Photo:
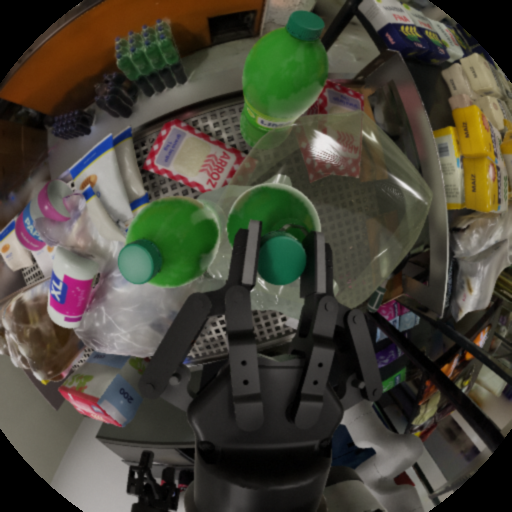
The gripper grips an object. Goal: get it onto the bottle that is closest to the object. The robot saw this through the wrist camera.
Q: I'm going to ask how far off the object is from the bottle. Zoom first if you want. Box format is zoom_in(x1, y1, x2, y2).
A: zoom_in(220, 190, 330, 300)
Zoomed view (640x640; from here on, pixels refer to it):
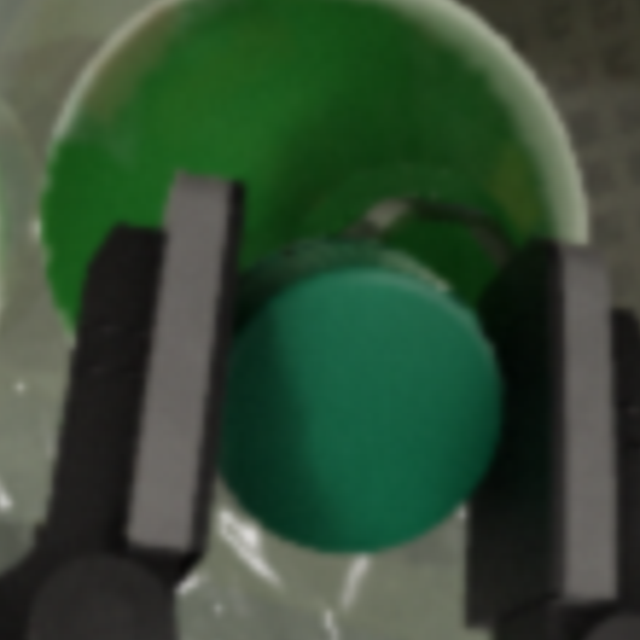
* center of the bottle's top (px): (439, 314)
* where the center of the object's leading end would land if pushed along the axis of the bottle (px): (325, 366)

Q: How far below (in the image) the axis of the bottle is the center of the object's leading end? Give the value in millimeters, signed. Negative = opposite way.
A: 5.9

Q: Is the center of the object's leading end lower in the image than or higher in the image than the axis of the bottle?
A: lower
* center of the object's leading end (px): (333, 375)
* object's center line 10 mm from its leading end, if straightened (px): (350, 397)

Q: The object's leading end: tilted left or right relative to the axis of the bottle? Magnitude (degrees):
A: 1 degree right

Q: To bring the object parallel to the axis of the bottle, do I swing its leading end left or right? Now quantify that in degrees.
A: 1 degree left
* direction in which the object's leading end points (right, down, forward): [-0.07, -0.26, 0.96]
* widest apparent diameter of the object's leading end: 281 px
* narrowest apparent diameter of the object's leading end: 267 px
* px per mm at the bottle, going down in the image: 8.5
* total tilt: 2 degrees
